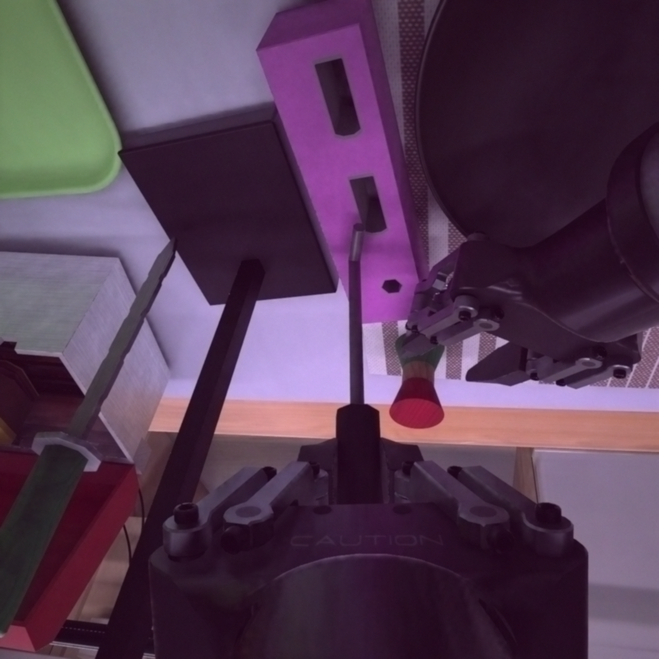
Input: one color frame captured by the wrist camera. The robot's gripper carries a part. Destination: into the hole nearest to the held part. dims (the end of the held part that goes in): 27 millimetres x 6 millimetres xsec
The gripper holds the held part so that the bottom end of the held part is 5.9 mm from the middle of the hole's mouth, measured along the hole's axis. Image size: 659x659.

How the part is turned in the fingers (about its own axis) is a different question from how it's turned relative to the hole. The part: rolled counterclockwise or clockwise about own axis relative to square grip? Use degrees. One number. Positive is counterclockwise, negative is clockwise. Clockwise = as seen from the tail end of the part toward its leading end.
-6
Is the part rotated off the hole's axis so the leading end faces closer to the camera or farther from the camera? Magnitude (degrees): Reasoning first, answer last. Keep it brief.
If it were straight, the part would be seen about 40° from end-on
It's seen about 46° from end-on
Its tail end leans 46 - 40 = 6° farther from the camera, so its leading end points closer to the camera
Answer: 6° closer
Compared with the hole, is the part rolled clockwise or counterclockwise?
Clockwise
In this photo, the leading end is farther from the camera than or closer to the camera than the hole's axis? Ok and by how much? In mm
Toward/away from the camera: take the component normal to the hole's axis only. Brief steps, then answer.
Leading end at [356, 242], hole at [369, 206]
Gap along the axis ≈ 5.9 mm
Pushed straight in, it lands at [357, 234]
Its miss has a component of 29.9 px farther from the camera
Scale that way ≈ 1.61 px/mm
Offset = 29.9 / 1.61 = 18.6 mm
Answer: 18.6 mm farther
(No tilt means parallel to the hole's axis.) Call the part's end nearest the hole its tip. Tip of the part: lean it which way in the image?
Right
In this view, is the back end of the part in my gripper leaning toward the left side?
No
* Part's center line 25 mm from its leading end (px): [357, 280]
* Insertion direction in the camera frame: [0.14, -0.75, 0.65]
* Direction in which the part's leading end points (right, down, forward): [0.01, -0.82, 0.57]
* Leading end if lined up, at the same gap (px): [367, 213]
